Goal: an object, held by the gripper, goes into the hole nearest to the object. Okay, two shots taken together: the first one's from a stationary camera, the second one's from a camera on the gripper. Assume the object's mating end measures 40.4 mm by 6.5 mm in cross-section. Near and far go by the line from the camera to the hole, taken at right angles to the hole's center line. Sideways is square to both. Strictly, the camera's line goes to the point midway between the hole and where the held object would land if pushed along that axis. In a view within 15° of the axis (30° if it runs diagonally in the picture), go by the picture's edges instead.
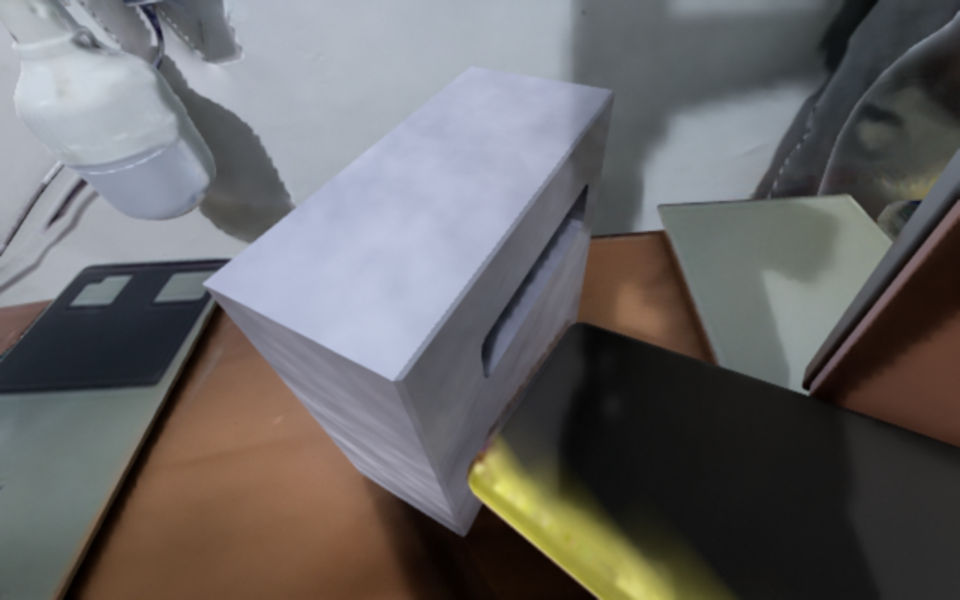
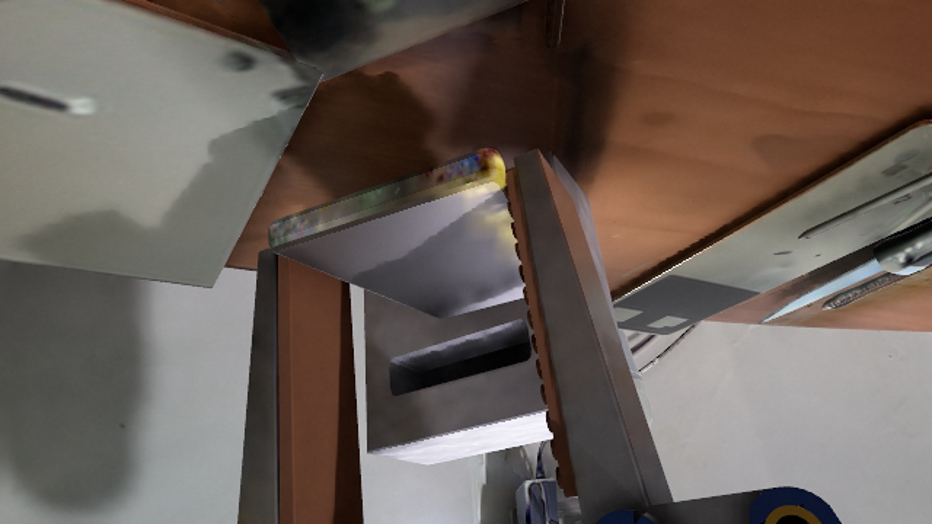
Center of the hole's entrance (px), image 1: [542, 272]
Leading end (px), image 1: [522, 394]
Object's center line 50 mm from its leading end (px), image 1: [860, 573]
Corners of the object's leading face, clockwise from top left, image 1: [571, 316], [571, 336], [465, 488], [458, 472]
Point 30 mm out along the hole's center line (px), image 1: [711, 330]
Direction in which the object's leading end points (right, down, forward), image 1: [-0.80, -0.34, 0.50]
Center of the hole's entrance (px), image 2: [455, 359]
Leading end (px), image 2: [500, 294]
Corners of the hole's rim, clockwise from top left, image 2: [388, 359], [526, 317], [533, 359], [390, 398]
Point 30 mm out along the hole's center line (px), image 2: [392, 329]
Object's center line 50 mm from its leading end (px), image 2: [414, 230]
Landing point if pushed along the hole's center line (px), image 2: [509, 300]
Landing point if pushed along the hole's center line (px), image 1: [497, 383]
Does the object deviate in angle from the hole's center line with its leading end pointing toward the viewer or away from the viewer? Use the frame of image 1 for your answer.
Away
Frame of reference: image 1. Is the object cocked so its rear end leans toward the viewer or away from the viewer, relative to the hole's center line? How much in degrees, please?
Toward, 9°
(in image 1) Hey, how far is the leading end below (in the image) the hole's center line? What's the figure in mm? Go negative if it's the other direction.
22.4
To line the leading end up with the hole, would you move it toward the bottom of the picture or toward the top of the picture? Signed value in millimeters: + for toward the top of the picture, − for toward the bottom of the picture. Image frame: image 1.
22.4
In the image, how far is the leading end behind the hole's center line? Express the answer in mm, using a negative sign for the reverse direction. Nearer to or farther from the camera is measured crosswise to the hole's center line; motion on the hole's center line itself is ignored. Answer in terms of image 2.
-5.7
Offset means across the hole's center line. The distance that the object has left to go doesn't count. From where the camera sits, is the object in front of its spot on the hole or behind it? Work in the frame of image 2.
in front
